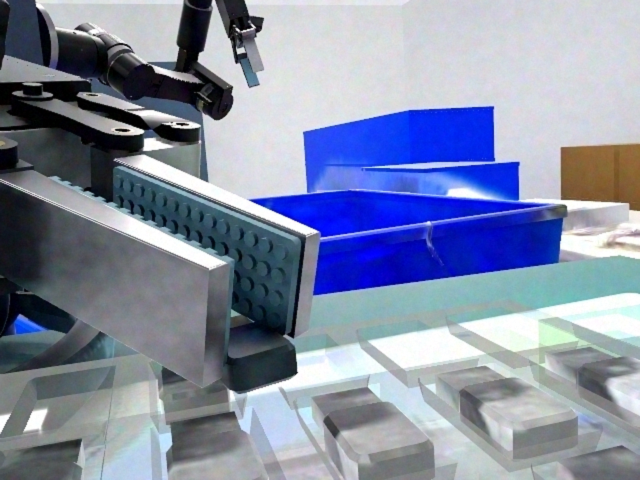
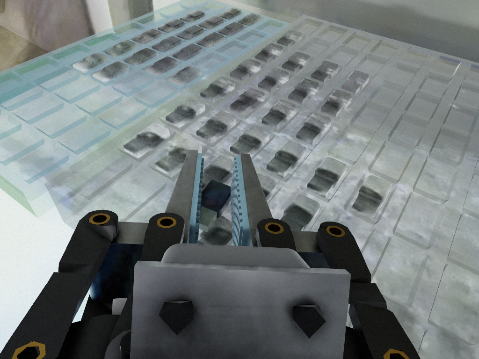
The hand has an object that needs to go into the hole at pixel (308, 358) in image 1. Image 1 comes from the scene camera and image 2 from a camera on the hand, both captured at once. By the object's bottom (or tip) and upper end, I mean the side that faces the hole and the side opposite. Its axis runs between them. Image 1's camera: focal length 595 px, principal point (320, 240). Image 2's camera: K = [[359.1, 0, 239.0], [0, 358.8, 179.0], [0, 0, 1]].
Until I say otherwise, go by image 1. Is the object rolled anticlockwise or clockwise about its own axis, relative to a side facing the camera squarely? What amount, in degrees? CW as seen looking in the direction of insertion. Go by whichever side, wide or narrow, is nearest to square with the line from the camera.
Anticlockwise, 17.7°
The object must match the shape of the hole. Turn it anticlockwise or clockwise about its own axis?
Clockwise
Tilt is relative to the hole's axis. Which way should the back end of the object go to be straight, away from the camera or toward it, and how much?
Away from the camera, 3.2 degrees.
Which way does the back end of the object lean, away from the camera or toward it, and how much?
Toward the camera, 3.2 degrees.
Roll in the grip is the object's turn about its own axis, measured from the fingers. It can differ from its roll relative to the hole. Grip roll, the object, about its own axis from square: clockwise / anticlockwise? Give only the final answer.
Clockwise
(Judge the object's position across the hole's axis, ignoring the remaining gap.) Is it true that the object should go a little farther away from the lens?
Yes
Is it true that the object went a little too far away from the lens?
No
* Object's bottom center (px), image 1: (243, 363)
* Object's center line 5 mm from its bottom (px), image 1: (240, 341)
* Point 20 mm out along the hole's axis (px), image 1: (303, 277)
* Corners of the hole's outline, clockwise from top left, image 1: (255, 344), (326, 333), (373, 376), (285, 392)
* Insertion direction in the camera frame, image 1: [0.06, 0.99, 0.14]
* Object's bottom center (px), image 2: (209, 209)
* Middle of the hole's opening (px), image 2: (170, 215)
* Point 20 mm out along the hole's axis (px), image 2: (165, 188)
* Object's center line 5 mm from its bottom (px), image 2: (210, 202)
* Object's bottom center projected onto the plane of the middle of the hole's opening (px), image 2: (210, 216)
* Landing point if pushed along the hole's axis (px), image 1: (245, 388)
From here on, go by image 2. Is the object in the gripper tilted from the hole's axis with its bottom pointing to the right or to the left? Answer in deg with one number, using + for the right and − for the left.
-3.7
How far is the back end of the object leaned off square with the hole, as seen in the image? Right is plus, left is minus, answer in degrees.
3.7°
